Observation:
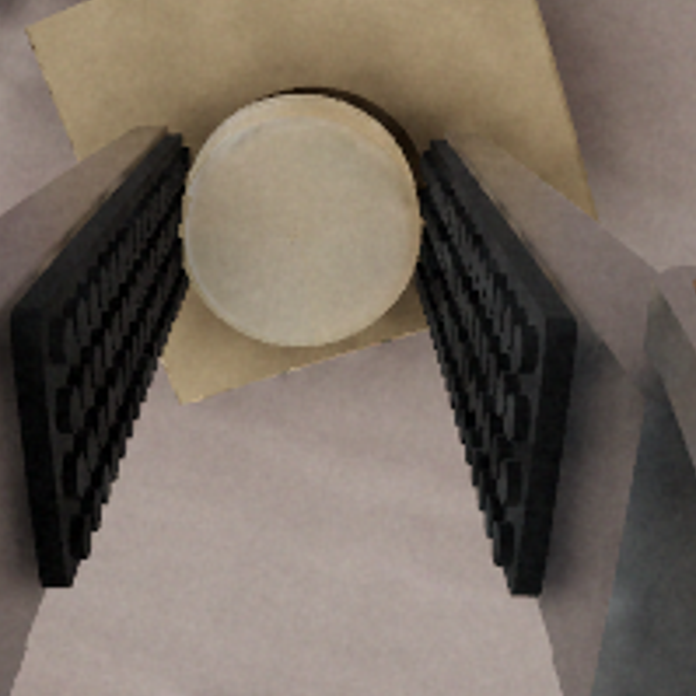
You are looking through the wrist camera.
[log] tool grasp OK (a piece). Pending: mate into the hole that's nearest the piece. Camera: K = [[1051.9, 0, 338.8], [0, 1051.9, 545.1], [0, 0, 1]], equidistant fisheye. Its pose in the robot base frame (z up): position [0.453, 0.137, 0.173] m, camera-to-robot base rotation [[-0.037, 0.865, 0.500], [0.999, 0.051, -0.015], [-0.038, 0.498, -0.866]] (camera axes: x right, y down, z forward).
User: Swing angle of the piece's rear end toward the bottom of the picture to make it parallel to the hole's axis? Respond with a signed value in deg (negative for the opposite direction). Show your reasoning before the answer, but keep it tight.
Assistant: Leading end at [300, 204]
10 mm back along its center line: [299, 222]
If it were straight, that would be at [294, 219]
The difference has a component of 2.7 px toward the bottom of the picture
At about 7.8 px/mm, that's 2.7 / 7.8 = 0.3 mm
Its rear end leans asin(0.3 / 10) = 2° that way, so its leading end points toward the top of the picture
So: -2

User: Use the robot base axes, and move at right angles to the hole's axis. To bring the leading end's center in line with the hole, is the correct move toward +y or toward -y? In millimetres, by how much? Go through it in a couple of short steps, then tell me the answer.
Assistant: Move to the right ≈ 1.6 mm, along [-0.04, 1.00, 0.00]
Move toward the bottom of the picture ≈ -0.3 mm, along [1.00, 0.04, 0.00]
y: 1.6 × 1.0 + -0.3 × 0.04 = 1.6 mm
So: 1.6 mm +y

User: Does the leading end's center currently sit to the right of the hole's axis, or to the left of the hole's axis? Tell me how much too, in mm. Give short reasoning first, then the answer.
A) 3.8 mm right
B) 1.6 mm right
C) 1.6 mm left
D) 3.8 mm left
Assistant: Leading end at [300, 204], hole at [313, 200]
Gap along the axis ≈ 1.3 mm
Pushed straight in, it lands at [301, 202]
Its miss has a component of 11.7 px to the left
Scale that way ≈ 7.49 px/mm
Offset = 11.7 / 7.49 = 1.6 mm
So: C

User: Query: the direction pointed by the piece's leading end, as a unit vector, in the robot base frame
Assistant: [-0.03, -0.06, -1.00]

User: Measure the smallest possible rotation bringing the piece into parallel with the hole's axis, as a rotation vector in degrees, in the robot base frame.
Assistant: [4, -2, 0]

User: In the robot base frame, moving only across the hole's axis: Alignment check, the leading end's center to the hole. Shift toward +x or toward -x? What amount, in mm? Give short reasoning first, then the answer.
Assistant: Move to the right ≈ 1.6 mm, along [-0.04, 1.00, 0.00]
Move toward the bottom of the picture ≈ -0.3 mm, along [1.00, 0.04, 0.00]
x: 1.6 × -0.04 + -0.3 × 1.0 = -0.4 mm
So: 0.4 mm -x

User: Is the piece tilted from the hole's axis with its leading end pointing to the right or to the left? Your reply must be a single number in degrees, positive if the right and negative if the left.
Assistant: -4

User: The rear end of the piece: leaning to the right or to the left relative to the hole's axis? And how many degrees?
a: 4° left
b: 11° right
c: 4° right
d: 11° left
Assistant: c

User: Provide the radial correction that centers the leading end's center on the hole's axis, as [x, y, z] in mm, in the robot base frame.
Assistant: [-0.3, 1.6, 0.0]
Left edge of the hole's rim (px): [198, 201]
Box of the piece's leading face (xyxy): [187, 92, 414, 310]
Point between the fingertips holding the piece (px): [304, 213]
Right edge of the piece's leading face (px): [414, 203]
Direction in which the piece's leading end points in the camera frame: [-0.02, -0.53, 0.85]
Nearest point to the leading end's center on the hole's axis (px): [312, 202]
